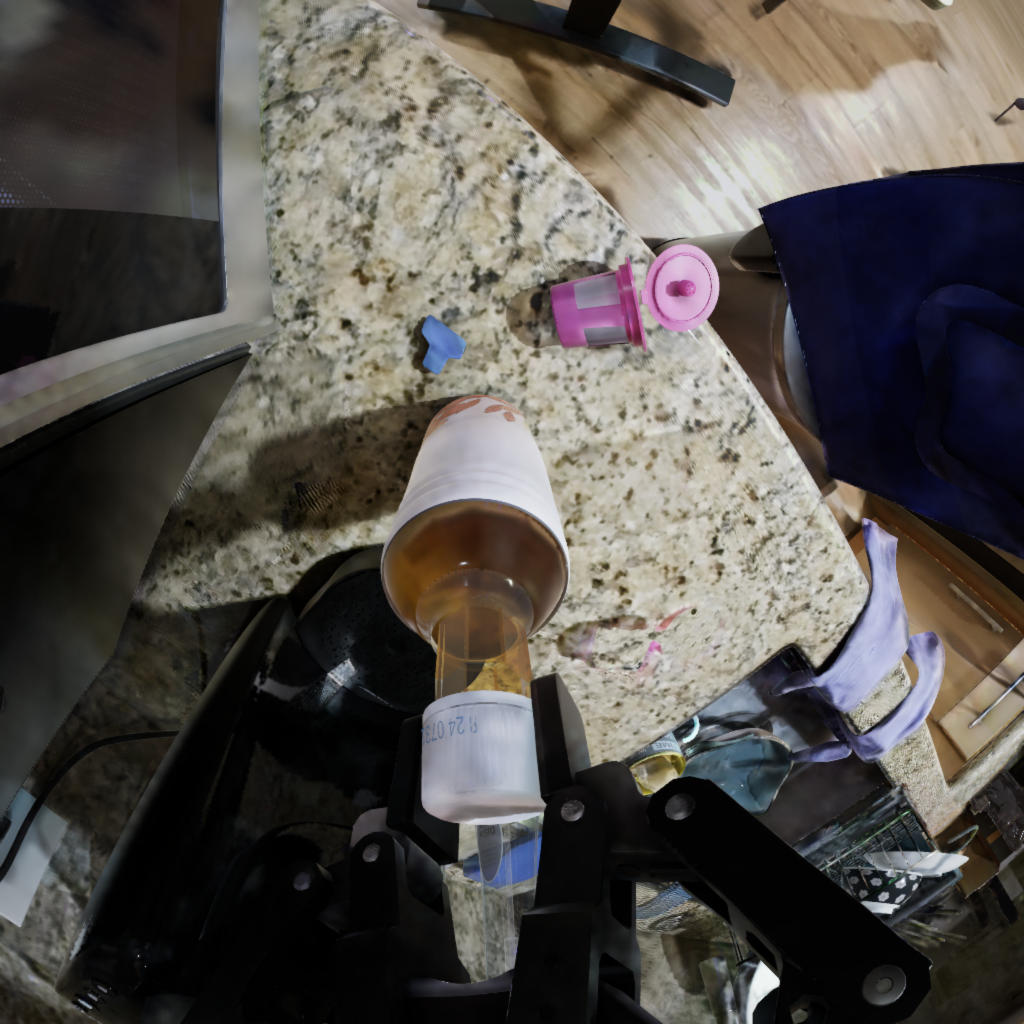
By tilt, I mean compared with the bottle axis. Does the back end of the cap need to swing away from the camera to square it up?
No
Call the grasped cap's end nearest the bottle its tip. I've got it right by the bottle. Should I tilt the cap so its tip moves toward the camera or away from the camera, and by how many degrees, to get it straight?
Tip away from the camera, 15.4°
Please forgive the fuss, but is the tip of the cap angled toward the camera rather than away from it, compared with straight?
Yes
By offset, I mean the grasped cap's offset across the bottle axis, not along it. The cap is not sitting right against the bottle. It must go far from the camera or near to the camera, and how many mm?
Near to the camera, by 5 mm.
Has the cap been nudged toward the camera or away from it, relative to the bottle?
Away from it
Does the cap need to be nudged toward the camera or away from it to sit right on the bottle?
Toward it
